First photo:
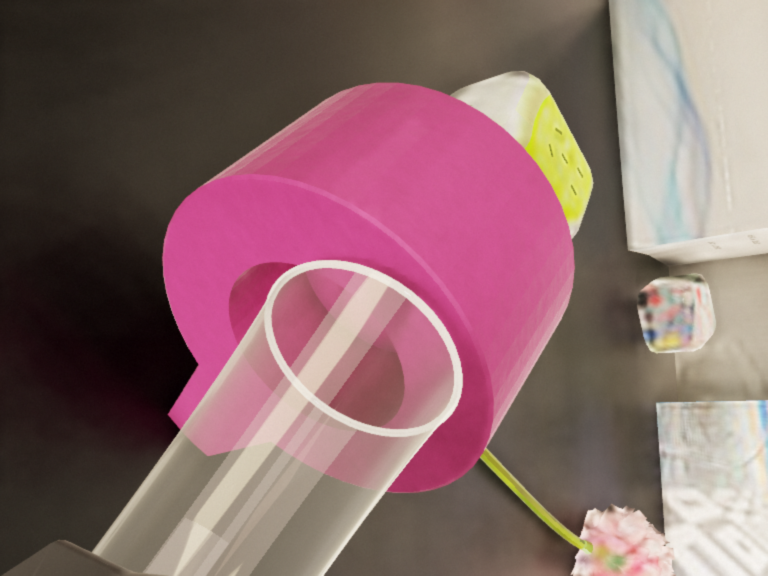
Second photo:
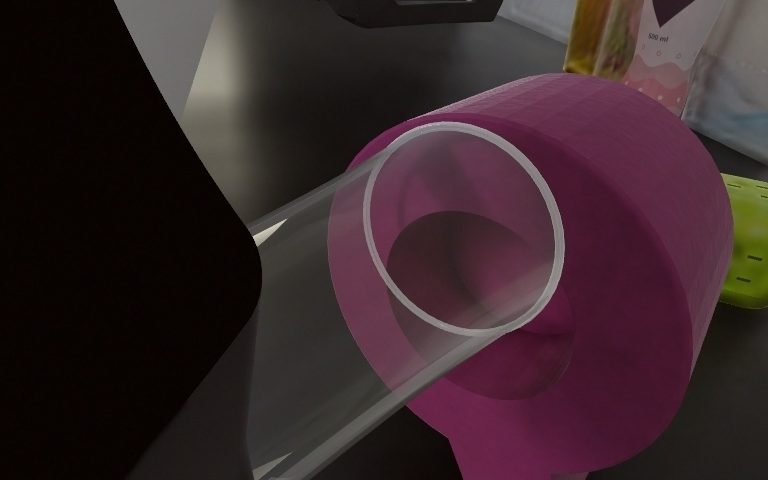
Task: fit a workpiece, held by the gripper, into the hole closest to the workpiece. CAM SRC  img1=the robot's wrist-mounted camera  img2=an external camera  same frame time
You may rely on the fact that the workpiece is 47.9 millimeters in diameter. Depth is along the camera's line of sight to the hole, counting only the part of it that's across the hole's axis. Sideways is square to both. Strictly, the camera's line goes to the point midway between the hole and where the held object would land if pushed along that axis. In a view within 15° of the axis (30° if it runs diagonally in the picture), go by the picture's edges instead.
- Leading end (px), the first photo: (360, 351)
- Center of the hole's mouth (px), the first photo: (312, 351)
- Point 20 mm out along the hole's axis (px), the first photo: (264, 403)
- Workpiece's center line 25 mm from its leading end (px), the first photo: (304, 429)
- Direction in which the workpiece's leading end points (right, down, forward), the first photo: [0.42, -0.55, 0.72]
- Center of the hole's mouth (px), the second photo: (469, 309)
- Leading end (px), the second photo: (453, 233)
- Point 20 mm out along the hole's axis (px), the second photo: (424, 352)
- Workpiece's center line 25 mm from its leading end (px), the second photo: (386, 276)
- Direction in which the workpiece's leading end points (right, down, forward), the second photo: [0.58, -0.31, 0.75]
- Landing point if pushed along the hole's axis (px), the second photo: (471, 221)
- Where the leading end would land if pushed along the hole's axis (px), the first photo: (377, 331)

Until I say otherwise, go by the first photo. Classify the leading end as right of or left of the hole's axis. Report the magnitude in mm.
Right, 8.4 mm

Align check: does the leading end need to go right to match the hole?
No

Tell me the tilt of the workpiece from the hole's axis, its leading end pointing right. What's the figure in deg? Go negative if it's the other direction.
-3

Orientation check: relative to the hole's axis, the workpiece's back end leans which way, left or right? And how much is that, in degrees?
Right, 3 deg

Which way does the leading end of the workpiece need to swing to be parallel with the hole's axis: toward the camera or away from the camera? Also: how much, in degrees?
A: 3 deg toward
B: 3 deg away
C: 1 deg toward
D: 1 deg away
A

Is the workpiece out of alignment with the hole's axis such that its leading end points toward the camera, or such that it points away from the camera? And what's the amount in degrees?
Away, 3 deg

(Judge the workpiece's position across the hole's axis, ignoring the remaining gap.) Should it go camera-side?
No.

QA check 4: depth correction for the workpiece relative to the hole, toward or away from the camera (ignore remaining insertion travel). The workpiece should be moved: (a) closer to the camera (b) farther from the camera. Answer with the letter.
b

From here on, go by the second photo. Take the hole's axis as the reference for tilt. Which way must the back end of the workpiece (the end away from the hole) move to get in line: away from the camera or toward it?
Away from the camera

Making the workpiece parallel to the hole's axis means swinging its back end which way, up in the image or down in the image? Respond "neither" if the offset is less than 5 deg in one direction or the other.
neither

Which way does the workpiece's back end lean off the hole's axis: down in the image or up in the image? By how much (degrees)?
Up, 1 deg

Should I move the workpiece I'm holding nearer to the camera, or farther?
I should move it farther.

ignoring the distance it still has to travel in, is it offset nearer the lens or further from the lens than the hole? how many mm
nearer the lens, 17.9 mm
